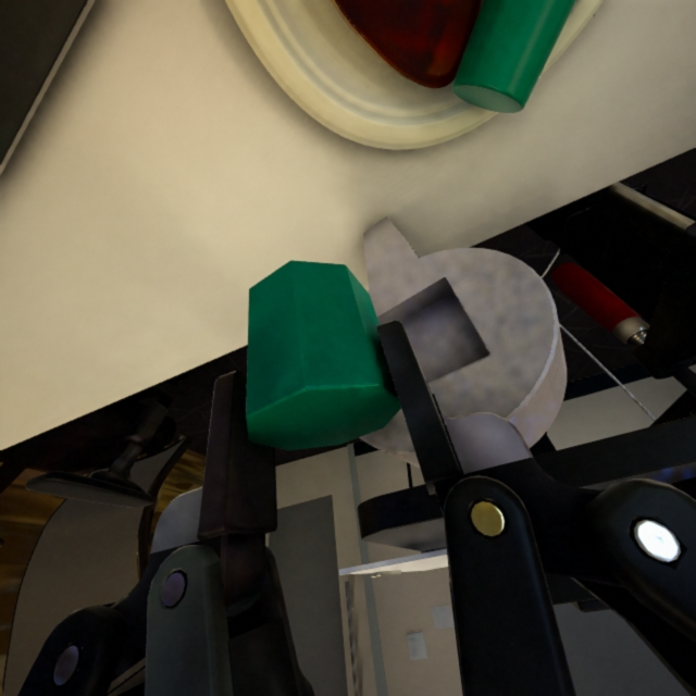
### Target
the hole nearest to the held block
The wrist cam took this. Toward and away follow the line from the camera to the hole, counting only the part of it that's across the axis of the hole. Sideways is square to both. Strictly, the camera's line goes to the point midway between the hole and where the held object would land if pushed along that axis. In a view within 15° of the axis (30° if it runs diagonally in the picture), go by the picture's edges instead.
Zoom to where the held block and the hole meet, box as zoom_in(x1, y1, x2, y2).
zoom_in(190, 220, 610, 640)
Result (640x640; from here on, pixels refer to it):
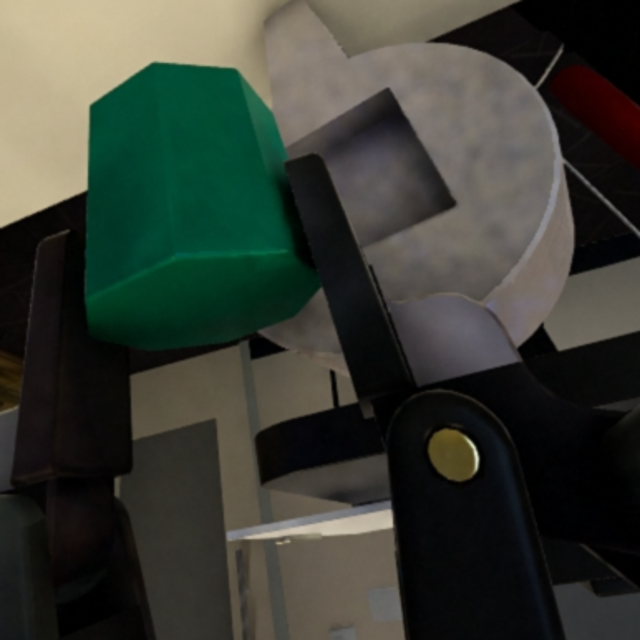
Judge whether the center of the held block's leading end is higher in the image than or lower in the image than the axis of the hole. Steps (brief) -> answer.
Leading end at (242,243), hole at (344,177)
Gap along the axis ≈ 17.9 mm
Pushed straight in, it lands at (284,271)
Its miss has a component of 110.8 px toward the bottom of the picture
Scale that way ≈ 3.91 px/mm
Offset = 110.8 / 3.91 = 28.3 mm
Answer: lower
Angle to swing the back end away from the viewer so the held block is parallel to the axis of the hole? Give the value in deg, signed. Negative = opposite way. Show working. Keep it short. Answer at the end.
Leading end at (242,243)
30 mm back along its center line: (155,185)
If it were straight, that would be at (145,175)
The difference has a component of 13.1 px toward the viewer
At about 3.06 px/mm, that's 13.1 / 3.06 = 4.3 mm
Its back end leans asin(4.3 / 30) = 8° that way, so its leading end points away from the viewer
Answer: 8
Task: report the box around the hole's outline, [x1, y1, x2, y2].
[268, 86, 458, 278]
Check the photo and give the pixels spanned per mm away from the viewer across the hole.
3.0
